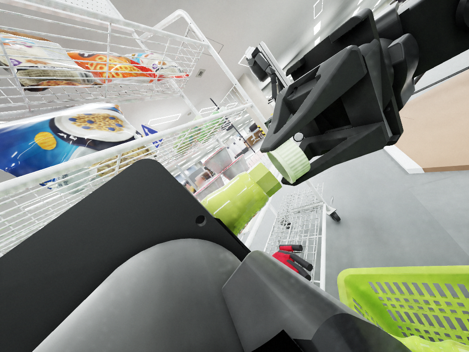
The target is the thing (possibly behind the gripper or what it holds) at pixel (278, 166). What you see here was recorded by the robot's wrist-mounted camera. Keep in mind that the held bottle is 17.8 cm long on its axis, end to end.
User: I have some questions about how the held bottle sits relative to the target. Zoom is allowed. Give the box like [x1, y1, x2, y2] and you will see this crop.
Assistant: [200, 130, 330, 260]
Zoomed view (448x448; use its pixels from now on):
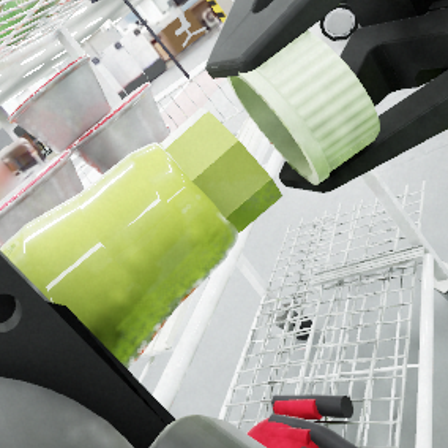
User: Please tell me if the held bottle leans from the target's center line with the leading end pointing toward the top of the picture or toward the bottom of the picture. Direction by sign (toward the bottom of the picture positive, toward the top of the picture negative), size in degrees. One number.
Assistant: -4
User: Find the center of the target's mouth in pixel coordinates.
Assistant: (270, 125)
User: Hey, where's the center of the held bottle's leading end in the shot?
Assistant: (240, 150)
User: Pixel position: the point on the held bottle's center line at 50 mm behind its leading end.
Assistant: (77, 293)
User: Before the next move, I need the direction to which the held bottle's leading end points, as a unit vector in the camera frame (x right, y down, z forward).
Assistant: [0.74, -0.67, -0.10]
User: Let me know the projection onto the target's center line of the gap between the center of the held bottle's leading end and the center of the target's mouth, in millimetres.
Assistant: 8.2 mm
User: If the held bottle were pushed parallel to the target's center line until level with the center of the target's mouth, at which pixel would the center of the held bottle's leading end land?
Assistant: (270, 127)
